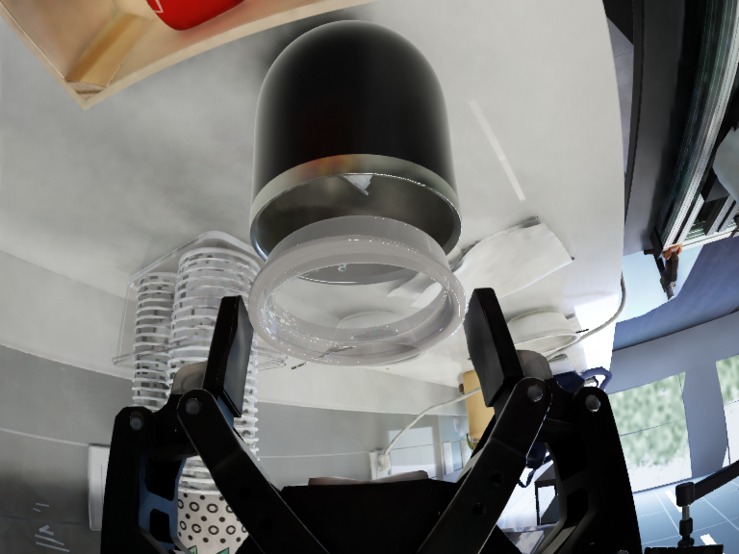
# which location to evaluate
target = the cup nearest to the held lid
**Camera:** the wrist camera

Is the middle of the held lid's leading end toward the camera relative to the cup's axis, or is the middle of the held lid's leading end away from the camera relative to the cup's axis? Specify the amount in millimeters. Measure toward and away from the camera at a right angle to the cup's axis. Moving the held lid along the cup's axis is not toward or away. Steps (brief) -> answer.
Leading end at (357,283), cup at (356,242)
Gap along the axis ≈ 11.3 mm
Pushed straight in, it lands at (356,257)
Its miss has a component of 15.0 px away from the camera
Scale that way ≈ 1.27 px/mm
Offset = 15.0 / 1.27 = 11.8 mm
Answer: 11.8 mm away
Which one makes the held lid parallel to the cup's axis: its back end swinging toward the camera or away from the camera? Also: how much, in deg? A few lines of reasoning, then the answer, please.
If it were straight, the held lid would be seen about 66° from end-on
It's seen about 54° from end-on
Its back end leans 66 - 54 = 12° toward the camera, so its leading end points away from the camera
Answer: 12 degrees away
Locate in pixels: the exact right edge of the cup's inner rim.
(455,238)
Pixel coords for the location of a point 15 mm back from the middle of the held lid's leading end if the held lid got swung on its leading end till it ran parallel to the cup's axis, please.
(359,320)
